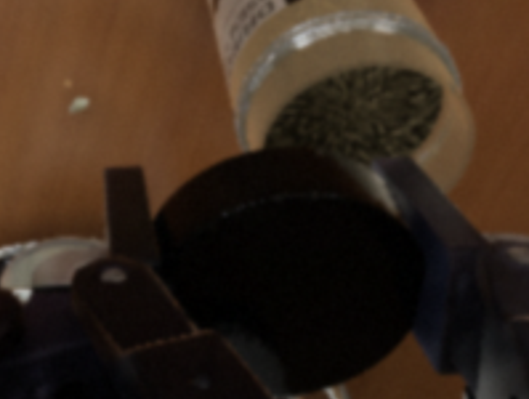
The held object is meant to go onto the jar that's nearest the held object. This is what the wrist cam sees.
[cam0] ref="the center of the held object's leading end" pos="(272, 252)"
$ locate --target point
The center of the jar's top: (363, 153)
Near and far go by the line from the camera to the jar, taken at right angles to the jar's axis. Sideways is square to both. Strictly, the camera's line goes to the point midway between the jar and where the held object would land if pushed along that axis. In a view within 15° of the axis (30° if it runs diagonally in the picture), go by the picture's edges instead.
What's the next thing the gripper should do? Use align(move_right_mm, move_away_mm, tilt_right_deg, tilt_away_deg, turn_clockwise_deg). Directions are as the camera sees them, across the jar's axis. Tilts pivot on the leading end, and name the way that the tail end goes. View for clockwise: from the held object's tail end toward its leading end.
align(20.3, -1.1, -3, 0, 0)
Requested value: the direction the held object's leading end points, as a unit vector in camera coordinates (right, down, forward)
[-0.05, -0.51, 0.86]
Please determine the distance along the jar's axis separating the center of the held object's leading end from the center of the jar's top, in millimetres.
17.3
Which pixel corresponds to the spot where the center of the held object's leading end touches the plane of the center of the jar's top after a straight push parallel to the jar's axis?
(257, 187)
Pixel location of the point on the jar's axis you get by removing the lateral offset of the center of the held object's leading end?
(389, 216)
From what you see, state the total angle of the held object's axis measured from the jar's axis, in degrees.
3.5
